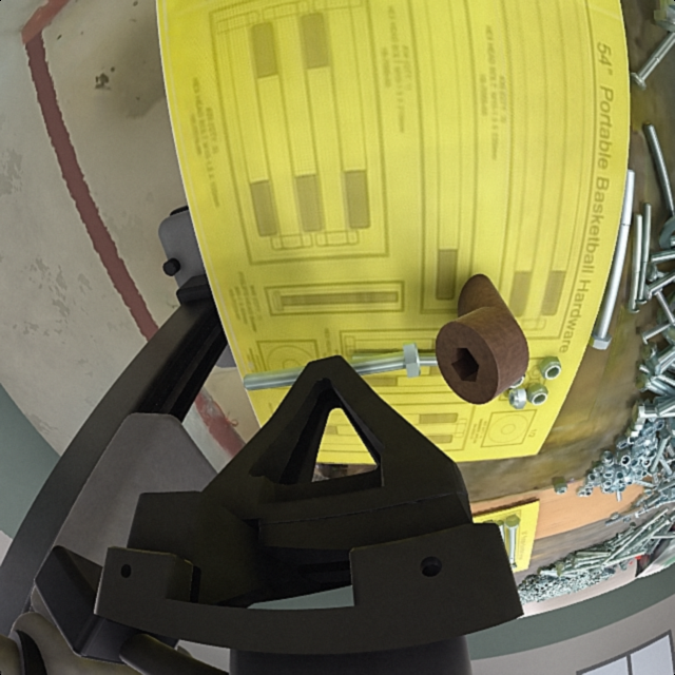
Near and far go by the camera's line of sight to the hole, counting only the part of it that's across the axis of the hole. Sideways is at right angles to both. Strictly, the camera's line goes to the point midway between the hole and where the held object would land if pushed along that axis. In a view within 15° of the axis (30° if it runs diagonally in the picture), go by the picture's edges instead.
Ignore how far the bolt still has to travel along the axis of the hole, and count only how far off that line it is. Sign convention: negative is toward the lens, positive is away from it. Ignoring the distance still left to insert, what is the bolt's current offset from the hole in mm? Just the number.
7.4
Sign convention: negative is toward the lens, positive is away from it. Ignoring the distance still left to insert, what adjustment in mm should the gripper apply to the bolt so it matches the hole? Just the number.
-7.4
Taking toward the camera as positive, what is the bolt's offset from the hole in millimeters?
-7.4 mm
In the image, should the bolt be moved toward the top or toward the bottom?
Bottom
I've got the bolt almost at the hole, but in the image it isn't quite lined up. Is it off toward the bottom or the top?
top
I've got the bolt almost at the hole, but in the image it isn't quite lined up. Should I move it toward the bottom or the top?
bottom
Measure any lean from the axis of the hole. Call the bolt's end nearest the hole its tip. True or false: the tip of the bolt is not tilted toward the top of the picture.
True
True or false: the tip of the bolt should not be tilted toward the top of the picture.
False
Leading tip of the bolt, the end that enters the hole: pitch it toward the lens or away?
Away
